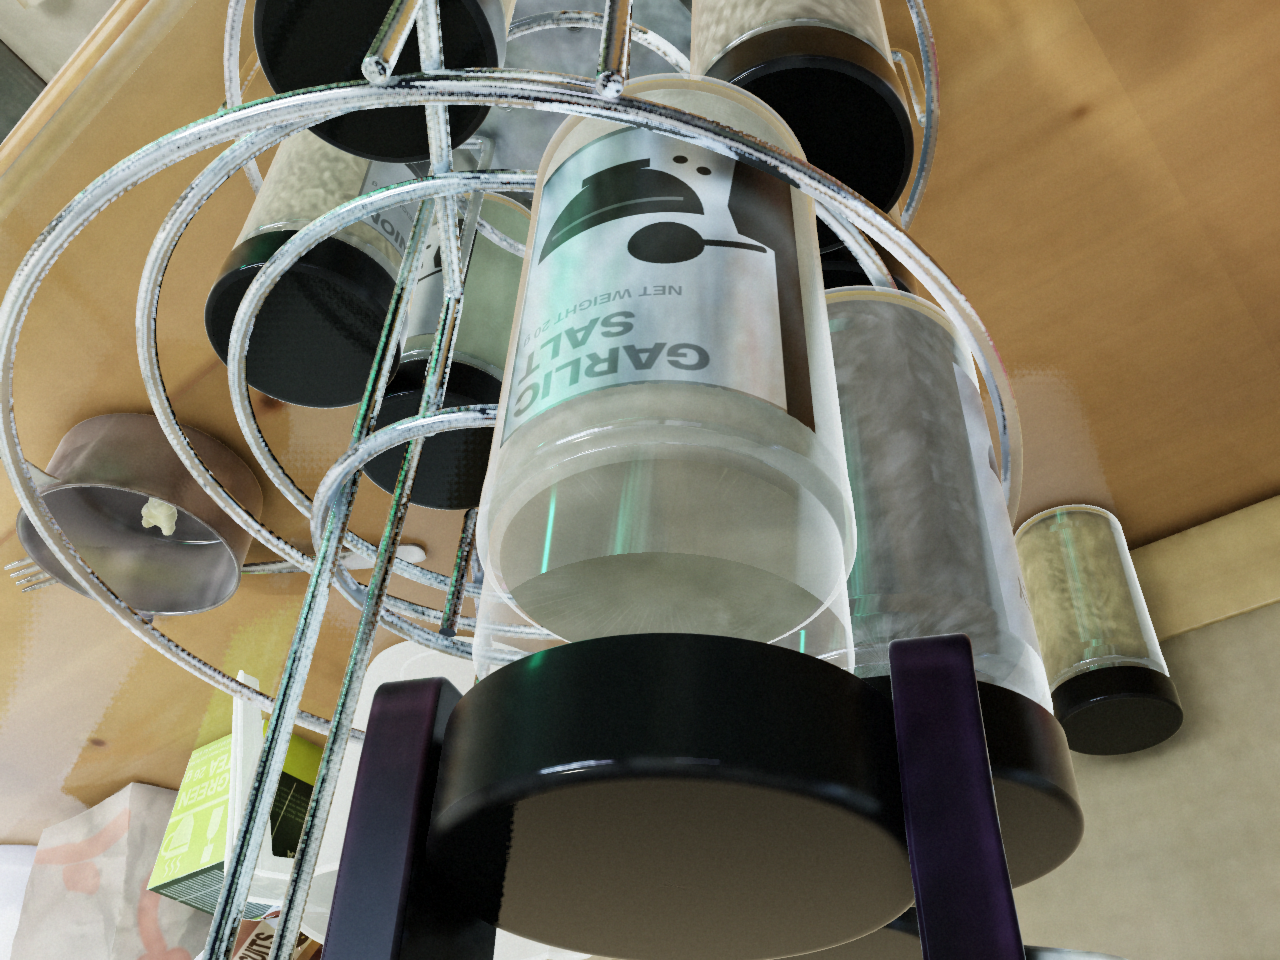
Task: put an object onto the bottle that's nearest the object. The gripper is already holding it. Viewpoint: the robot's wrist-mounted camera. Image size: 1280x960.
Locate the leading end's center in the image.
[677, 759]

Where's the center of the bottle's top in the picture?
[664, 573]

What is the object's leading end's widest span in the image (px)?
467 px

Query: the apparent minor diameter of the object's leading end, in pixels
222 px

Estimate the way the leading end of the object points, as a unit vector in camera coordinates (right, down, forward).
[0.04, -0.75, 0.66]

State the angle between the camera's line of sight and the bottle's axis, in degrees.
53 degrees

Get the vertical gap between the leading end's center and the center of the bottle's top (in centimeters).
2.4 cm

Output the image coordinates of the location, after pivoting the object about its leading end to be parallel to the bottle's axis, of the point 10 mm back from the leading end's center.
[674, 859]

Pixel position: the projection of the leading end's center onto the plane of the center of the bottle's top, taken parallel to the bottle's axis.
[681, 562]

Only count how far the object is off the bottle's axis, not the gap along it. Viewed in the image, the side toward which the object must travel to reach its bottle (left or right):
Left

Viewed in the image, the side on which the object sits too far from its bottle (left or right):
Right

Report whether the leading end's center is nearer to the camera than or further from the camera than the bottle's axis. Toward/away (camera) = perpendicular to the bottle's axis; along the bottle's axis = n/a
nearer
